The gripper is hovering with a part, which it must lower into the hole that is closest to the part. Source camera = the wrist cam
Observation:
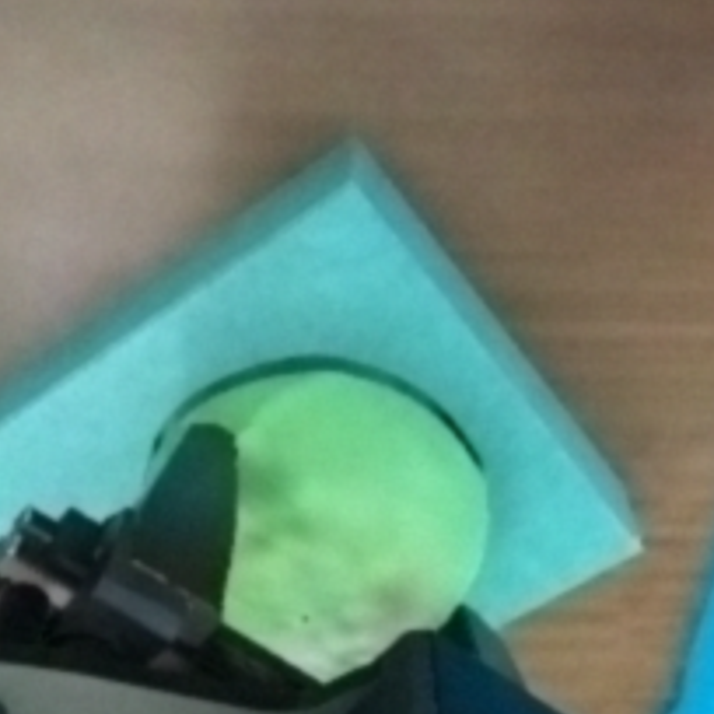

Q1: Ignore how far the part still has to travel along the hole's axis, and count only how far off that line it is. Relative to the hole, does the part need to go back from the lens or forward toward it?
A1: Back from the lens, 3.6 mm.
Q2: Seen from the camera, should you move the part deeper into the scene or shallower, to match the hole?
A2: Deeper
